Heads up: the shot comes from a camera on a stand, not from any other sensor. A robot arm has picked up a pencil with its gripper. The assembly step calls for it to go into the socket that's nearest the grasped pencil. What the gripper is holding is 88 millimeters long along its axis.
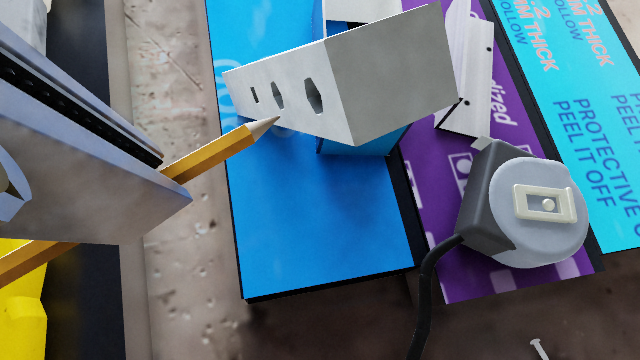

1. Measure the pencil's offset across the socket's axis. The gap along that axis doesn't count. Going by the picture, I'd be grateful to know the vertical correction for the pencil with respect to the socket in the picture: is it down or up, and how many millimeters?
Up, 6 mm
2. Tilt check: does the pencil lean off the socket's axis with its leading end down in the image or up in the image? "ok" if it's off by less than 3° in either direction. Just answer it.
Up
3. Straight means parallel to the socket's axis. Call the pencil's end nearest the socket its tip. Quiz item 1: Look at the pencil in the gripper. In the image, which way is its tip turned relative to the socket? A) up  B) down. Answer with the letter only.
A
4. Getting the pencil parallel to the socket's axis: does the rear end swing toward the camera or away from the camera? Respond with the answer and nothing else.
Away
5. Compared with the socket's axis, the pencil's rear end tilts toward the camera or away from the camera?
Toward
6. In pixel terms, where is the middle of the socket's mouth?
(277, 95)
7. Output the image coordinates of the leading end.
(280, 116)
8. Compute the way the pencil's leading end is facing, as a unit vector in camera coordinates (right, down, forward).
[0.80, -0.52, 0.31]
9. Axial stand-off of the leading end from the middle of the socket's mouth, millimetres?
2 mm
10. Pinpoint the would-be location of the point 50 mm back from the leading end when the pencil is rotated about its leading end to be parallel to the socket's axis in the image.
(124, 176)
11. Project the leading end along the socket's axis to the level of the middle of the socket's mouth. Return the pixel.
(284, 114)
